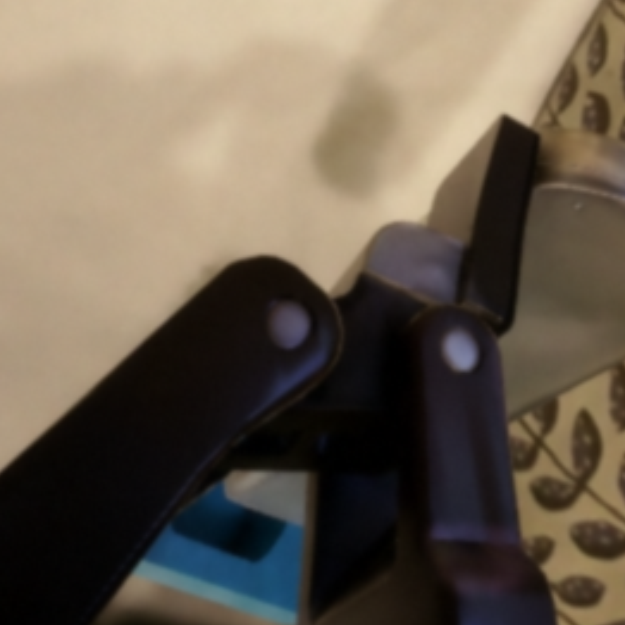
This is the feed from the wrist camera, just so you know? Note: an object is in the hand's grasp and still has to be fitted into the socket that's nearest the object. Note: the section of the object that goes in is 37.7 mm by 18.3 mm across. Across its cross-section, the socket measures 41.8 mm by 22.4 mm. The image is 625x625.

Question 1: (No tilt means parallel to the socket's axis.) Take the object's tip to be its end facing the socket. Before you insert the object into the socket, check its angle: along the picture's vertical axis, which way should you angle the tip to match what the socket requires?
Up
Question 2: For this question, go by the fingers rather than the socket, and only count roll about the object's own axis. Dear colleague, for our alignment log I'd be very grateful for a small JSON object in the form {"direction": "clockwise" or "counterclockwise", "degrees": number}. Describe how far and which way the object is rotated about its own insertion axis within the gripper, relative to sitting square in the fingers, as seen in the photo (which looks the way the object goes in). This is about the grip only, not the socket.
{"direction": "counterclockwise", "degrees": 3}
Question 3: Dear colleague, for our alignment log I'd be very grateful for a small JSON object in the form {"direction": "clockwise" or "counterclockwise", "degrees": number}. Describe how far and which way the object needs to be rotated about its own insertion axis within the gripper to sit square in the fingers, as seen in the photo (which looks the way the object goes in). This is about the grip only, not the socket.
{"direction": "clockwise", "degrees": 3}
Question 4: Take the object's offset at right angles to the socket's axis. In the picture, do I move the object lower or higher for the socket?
Move it lower in the picture.
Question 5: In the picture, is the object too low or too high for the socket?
It's too high in the picture.
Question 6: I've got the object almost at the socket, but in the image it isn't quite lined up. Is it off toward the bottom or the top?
top
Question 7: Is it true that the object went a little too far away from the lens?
No
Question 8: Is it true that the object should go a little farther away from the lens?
Yes
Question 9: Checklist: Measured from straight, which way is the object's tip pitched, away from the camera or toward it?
The tip is pitched 8° away from the camera.
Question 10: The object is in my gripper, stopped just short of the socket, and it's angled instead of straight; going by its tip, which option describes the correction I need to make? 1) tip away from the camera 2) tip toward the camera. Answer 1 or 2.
2
